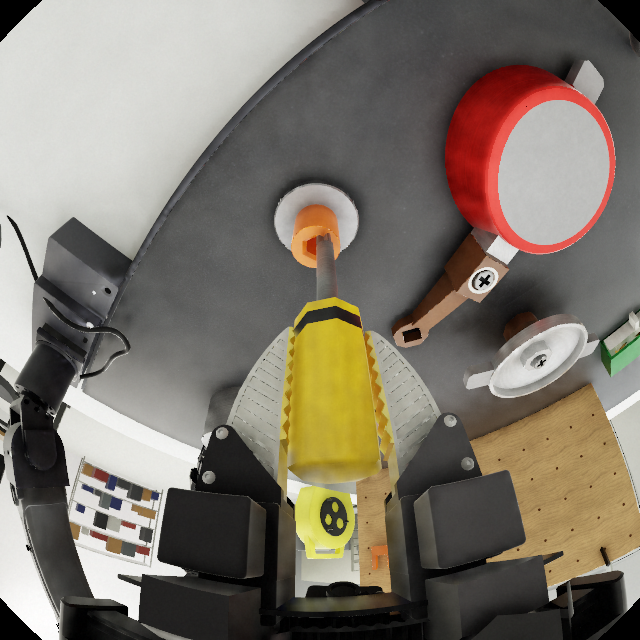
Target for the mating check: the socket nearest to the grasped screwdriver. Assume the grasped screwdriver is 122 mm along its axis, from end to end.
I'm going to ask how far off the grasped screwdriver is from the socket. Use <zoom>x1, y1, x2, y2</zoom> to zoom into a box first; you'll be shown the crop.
<zoom>280, 190, 380, 290</zoom>
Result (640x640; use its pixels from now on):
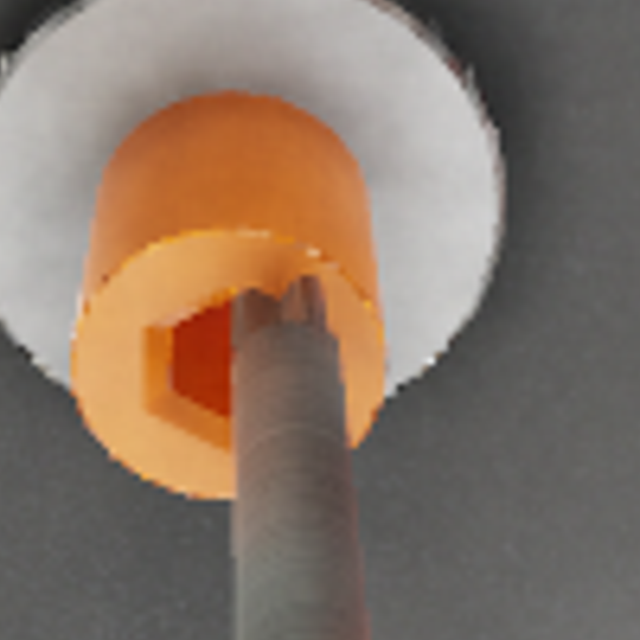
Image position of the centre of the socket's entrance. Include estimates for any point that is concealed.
(228, 371)
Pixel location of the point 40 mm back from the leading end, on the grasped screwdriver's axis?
(299, 589)
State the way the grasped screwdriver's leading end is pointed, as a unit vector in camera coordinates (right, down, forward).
[-0.01, -0.70, 0.71]
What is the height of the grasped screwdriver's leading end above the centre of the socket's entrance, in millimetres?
0 mm
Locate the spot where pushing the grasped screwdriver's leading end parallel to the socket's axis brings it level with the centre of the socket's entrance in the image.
(284, 310)
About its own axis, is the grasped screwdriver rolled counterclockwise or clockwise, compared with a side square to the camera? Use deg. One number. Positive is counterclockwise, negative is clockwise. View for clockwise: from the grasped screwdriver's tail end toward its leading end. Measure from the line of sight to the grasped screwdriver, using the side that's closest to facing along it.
11
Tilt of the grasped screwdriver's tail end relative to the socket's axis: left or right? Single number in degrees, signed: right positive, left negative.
1
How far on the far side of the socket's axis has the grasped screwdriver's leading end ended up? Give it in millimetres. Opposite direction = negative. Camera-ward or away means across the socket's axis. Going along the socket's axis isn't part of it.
-6
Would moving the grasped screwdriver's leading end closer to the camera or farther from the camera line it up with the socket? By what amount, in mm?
Farther, 6 mm
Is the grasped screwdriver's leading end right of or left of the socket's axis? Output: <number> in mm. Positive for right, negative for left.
5
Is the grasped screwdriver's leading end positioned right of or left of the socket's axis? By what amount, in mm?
Right, 5 mm
